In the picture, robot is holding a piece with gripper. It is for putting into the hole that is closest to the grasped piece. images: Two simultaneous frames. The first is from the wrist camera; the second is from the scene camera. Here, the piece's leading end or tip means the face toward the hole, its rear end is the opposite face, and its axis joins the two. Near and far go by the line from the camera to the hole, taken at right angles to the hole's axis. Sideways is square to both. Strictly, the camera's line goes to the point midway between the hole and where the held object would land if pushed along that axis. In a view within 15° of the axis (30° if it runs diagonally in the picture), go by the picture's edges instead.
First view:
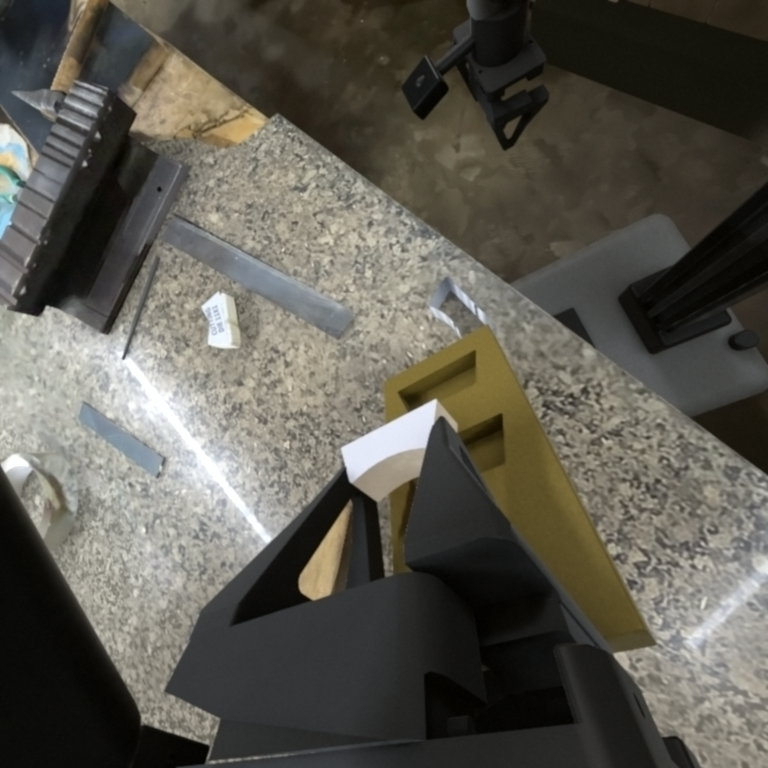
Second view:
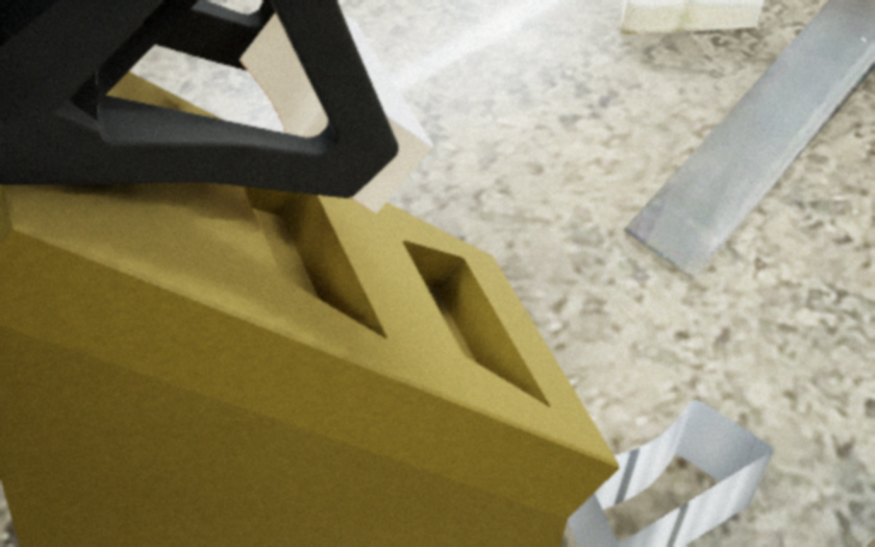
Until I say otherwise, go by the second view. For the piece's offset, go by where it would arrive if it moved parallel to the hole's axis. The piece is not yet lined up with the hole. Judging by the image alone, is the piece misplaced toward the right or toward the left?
Toward the left

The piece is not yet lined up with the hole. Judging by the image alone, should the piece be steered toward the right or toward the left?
Toward the right

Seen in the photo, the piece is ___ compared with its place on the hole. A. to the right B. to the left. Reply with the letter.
B

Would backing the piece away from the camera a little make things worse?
Yes

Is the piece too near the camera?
No
